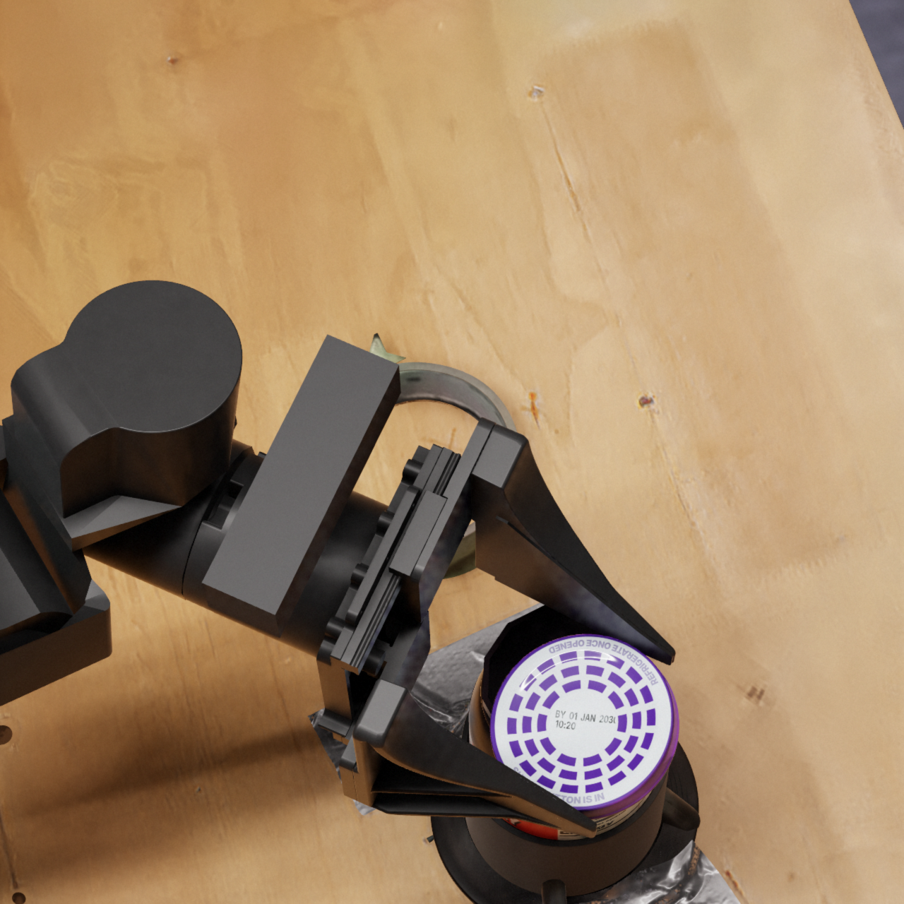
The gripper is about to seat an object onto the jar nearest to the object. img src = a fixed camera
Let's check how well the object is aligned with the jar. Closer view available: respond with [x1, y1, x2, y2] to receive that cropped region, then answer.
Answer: [280, 434, 750, 904]
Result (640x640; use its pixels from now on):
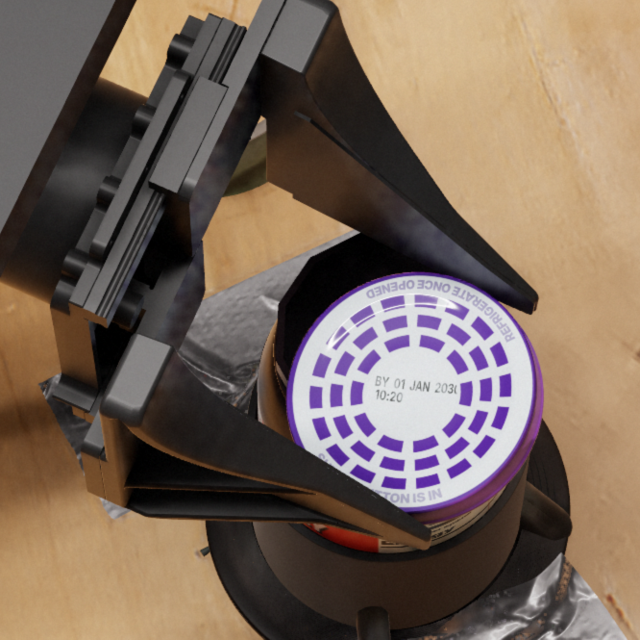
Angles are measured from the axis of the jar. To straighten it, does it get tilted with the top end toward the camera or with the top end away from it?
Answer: Top away
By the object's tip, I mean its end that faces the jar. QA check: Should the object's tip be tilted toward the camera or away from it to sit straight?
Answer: The tip should be tilted 2° toward the camera.
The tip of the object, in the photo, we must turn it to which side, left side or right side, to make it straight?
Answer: left
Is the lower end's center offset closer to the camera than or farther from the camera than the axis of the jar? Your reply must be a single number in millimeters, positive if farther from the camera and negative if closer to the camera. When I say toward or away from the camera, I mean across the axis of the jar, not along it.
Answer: -23
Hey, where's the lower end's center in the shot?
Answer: (416, 402)
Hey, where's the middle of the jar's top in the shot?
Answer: (388, 335)
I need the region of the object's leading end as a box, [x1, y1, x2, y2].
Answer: [290, 280, 543, 526]
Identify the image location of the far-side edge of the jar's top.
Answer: (388, 229)
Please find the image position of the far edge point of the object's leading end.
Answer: (415, 281)
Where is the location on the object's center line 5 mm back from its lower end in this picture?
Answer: (412, 396)
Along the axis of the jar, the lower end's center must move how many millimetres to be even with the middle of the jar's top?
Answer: 11 mm
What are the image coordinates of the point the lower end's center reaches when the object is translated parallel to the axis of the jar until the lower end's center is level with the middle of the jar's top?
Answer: (416, 417)
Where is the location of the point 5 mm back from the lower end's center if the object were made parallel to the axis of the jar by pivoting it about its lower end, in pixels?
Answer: (416, 395)
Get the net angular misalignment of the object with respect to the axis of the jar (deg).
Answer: 11°
